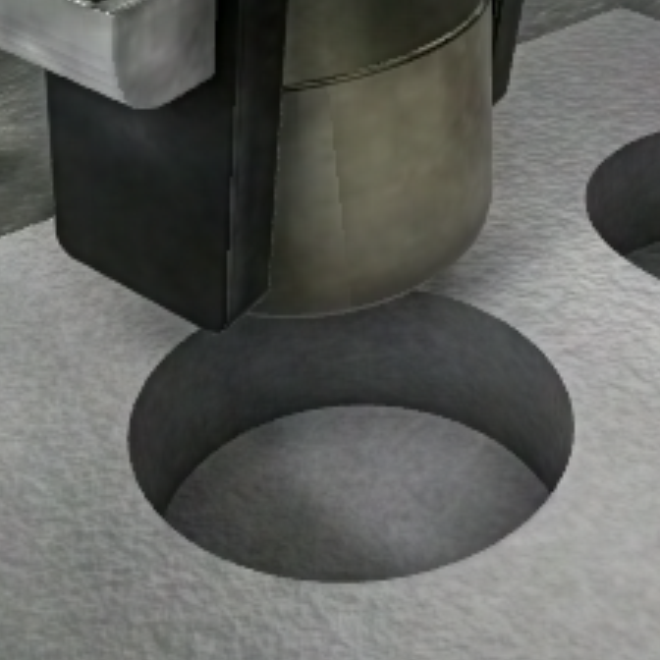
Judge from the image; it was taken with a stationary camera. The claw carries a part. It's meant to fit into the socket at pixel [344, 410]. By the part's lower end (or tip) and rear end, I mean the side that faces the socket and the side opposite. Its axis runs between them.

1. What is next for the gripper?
Move the part 1.6 mm to the right and 26.0 mm toward the viewer. Then guide it straight in.

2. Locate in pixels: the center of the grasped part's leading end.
[311, 231]

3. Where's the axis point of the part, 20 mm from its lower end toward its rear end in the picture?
[291, 69]

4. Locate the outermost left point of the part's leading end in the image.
[152, 248]

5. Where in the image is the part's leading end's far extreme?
[304, 155]

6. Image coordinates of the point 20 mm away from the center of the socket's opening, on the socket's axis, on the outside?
[327, 234]

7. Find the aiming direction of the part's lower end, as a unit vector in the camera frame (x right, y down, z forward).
[0.15, 0.87, 0.48]

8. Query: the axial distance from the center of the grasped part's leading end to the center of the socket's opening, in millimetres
4.2 mm

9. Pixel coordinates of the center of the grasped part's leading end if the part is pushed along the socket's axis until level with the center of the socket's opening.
[314, 262]

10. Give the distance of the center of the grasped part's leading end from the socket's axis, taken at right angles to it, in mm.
26.0 mm

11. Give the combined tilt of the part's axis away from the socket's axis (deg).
1°
